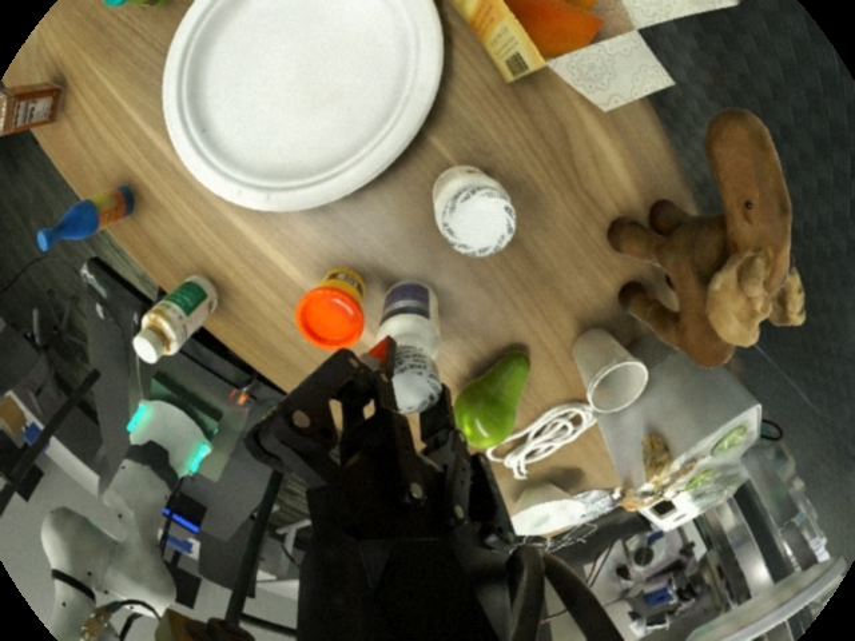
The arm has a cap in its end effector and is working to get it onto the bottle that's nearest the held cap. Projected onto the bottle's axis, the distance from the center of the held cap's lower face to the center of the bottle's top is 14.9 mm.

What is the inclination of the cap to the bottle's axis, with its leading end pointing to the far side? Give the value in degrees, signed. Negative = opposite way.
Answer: 1
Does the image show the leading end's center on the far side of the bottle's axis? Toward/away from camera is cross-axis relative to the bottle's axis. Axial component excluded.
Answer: no
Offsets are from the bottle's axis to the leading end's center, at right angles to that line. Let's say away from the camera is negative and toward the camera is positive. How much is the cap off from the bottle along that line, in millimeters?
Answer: +5 mm
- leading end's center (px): [407, 372]
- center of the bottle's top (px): [407, 363]
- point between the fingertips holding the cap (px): [408, 369]
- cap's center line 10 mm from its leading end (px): [406, 382]
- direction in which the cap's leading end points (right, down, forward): [-0.02, -0.51, 0.86]
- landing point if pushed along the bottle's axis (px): [407, 357]
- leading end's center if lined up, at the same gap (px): [406, 378]
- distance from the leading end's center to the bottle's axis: 5 mm
